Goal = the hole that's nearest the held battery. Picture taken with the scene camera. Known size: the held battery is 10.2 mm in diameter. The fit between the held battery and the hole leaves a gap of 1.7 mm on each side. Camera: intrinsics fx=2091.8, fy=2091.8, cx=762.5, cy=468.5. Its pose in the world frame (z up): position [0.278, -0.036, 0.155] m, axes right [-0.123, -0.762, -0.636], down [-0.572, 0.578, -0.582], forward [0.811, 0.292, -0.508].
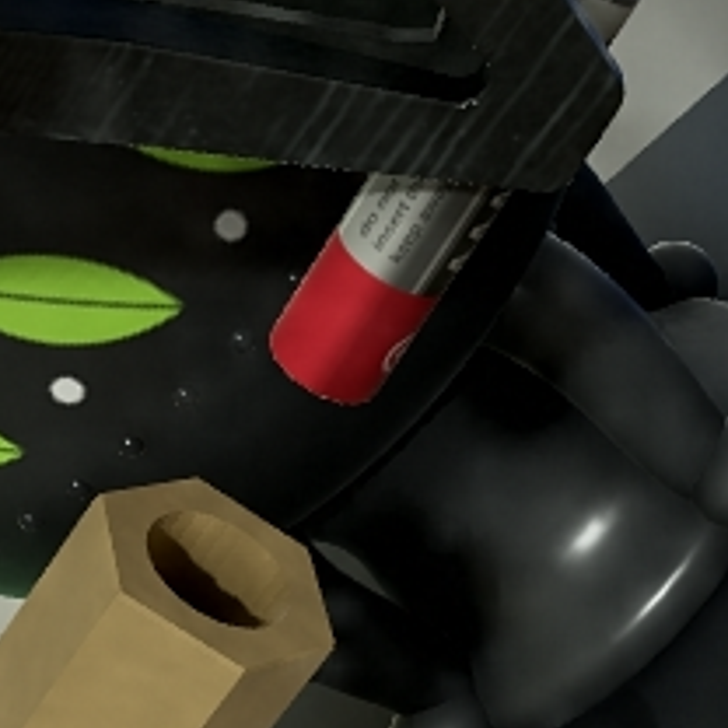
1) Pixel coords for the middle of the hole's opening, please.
(219, 569)
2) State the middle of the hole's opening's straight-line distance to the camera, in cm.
18.6 cm
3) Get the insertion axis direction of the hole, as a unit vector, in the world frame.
[0.00, 0.97, -0.23]
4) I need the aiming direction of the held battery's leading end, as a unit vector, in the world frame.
[0.00, 0.96, -0.26]
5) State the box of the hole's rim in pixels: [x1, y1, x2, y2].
[146, 511, 290, 628]
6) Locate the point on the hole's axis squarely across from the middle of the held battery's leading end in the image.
(317, 436)
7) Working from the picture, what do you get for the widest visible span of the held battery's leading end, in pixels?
117 px
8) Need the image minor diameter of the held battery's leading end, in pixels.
56 px
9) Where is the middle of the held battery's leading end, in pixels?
(314, 377)
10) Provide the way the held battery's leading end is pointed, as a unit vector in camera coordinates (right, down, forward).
[-0.57, 0.71, 0.41]
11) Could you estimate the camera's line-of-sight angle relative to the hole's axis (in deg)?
55.4°
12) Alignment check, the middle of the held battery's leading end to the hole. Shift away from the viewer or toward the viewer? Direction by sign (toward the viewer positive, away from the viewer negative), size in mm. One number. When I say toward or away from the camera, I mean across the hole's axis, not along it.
8.0
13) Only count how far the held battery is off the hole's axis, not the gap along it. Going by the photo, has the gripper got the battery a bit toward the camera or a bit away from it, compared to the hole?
A bit away from the camera, 8.0 mm.
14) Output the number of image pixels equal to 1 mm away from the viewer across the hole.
6.7
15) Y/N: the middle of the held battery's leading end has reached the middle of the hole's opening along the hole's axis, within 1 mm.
No
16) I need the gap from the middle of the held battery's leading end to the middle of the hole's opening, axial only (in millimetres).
16.3 mm
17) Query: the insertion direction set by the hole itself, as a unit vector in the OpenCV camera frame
[-0.60, 0.69, 0.40]
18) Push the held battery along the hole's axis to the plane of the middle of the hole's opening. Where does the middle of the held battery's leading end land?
(220, 507)
